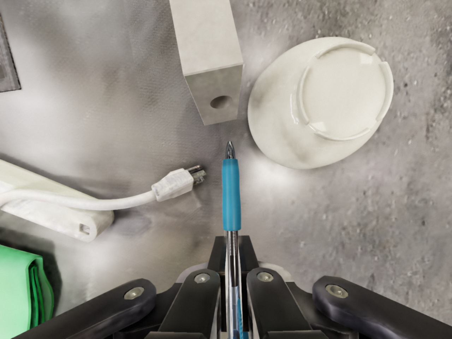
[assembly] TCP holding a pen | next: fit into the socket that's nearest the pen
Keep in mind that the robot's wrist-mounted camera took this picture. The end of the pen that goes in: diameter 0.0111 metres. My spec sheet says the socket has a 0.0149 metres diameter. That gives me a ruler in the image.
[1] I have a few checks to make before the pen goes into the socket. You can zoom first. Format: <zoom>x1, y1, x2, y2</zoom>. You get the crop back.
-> <zoom>140, 70, 290, 220</zoom>
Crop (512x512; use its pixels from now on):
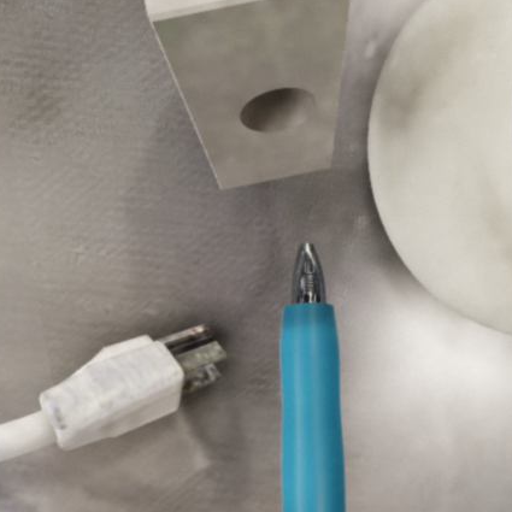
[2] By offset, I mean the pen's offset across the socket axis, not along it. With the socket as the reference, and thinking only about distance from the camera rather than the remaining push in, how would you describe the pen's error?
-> Further from the camera than the target
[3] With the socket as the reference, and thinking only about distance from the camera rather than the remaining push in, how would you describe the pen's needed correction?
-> Closer to the camera
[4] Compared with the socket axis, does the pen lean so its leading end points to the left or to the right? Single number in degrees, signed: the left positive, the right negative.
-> -9.5
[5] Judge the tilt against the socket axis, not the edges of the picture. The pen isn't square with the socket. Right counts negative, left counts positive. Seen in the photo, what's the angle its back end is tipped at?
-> 9.5°
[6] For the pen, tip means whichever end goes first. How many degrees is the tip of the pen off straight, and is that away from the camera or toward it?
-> 4.2°, away from the camera
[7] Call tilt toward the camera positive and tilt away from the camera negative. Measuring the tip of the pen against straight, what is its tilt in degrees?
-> -4.2°
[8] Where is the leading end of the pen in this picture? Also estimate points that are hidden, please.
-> [306, 245]
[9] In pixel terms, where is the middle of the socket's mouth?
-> [278, 111]
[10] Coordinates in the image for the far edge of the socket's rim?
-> [282, 130]
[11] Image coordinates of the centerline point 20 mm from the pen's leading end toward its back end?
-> [309, 349]
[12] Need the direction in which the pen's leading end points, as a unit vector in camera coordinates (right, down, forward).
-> [-0.03, -0.99, 0.16]
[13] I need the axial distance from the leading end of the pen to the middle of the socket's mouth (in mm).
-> 25.7
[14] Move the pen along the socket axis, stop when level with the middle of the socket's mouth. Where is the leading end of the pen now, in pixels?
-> [280, 119]
